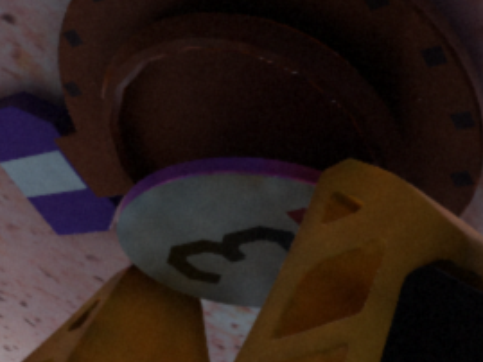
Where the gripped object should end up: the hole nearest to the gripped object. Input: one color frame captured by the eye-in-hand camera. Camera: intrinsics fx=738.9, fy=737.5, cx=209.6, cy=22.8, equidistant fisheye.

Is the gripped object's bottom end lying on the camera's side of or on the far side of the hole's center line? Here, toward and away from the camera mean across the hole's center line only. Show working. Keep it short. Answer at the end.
Leading end at (252, 233), hole at (237, 165)
Gap along the axis ≈ 6.7 mm
Pushed straight in, it lands at (266, 202)
Its miss has a component of 21.2 px away from the camera
Scale that way ≈ 4.21 px/mm
Offset = 21.2 / 4.21 = 5.0 mm
Final answer: Far side
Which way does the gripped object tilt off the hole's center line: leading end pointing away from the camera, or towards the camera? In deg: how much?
Towards, 5 degrees
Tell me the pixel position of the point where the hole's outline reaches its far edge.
(205, 239)
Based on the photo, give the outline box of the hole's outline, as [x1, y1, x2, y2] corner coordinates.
[112, 51, 374, 256]
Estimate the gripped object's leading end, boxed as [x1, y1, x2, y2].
[121, 154, 387, 291]
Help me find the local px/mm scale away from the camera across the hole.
4.4
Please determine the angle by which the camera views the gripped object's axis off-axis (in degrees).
60 degrees
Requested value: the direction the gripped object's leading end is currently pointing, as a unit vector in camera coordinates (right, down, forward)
[0.12, -0.68, 0.72]
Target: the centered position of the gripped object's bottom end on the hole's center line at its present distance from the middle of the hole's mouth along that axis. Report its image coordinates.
(222, 196)
